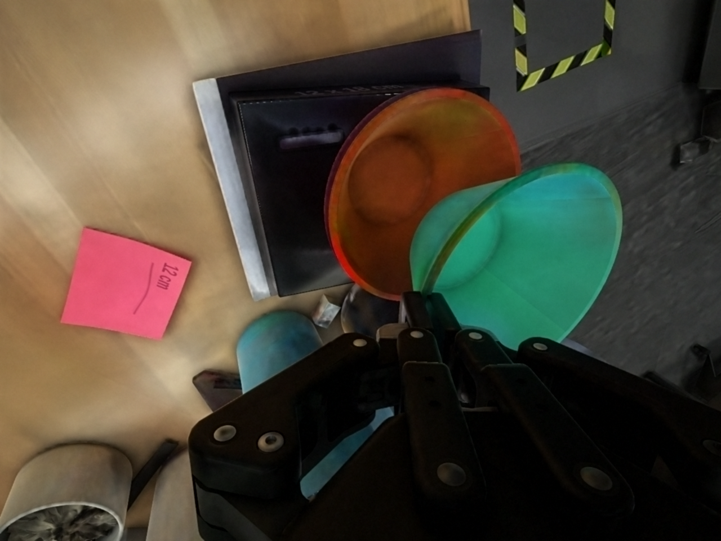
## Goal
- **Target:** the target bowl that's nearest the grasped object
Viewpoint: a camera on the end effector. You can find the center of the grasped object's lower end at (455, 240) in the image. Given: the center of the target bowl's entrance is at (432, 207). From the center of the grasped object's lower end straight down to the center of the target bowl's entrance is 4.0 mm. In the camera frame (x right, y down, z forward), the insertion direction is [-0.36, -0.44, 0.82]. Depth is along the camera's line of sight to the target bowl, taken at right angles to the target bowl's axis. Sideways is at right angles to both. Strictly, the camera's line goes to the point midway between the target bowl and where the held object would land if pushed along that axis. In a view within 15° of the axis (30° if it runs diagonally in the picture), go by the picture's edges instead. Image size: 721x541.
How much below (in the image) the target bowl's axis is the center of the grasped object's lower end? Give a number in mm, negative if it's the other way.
9.2
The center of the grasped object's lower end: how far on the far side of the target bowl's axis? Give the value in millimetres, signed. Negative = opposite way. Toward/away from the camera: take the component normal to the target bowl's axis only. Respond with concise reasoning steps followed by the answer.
Leading end at (455, 240), target bowl at (432, 207)
Gap along the axis ≈ 4.0 mm
Pushed straight in, it lands at (451, 238)
Its miss has a component of 32.7 px away from the camera
Scale that way ≈ 1.35 px/mm
Offset = 32.7 / 1.35 = 24.2 mm
=> 24.2
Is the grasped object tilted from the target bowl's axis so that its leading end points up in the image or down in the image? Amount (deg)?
1° up
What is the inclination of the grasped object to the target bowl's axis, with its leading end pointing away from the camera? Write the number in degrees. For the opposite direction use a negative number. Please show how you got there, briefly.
If it were straight, the grasped object would be seen about 42° from end-on
It's seen about 46° from end-on
Its back end leans 46 - 42 = 4° away from the camera, so its leading end points toward the camera
=> -4
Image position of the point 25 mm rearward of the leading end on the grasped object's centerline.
(483, 260)
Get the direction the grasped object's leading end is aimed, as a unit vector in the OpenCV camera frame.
[-0.41, -0.47, 0.78]
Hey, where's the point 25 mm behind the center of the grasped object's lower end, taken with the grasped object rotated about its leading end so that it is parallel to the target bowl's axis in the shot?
(481, 258)
